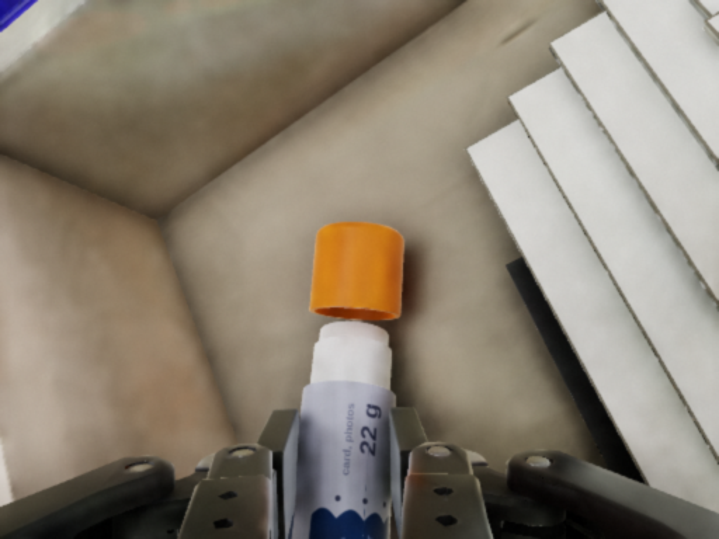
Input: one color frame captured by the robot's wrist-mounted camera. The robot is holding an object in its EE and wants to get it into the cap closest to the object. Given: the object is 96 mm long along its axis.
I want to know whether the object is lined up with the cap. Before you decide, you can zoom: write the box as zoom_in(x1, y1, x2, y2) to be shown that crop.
zoom_in(170, 199, 510, 539)
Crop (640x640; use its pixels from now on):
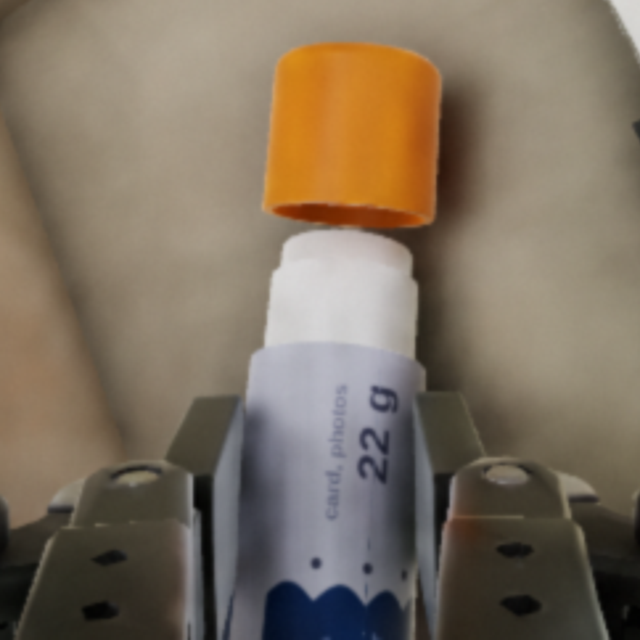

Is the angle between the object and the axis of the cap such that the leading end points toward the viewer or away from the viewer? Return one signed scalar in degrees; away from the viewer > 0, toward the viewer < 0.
15

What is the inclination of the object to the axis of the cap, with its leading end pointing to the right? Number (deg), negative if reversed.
1

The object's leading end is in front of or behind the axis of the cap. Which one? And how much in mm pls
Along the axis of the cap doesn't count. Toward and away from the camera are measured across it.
Hard to tell from this view: probably between 1.0 mm behind and 14.0 mm behind. A closer look or another angle would help.

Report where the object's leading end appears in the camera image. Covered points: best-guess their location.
[347, 254]

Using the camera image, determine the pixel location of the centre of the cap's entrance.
[348, 215]

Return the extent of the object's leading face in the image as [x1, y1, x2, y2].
[283, 229, 411, 276]

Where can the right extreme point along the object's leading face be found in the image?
[411, 259]

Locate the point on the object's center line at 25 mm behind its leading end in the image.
[334, 411]

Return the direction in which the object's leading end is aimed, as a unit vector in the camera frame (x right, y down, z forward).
[0.07, -0.89, 0.45]

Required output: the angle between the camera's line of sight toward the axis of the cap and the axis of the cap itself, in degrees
82

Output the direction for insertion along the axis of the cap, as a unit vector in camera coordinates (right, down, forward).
[0.07, -0.98, 0.21]

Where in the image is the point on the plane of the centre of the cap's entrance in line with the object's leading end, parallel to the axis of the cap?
[349, 220]

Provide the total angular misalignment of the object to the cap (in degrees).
15
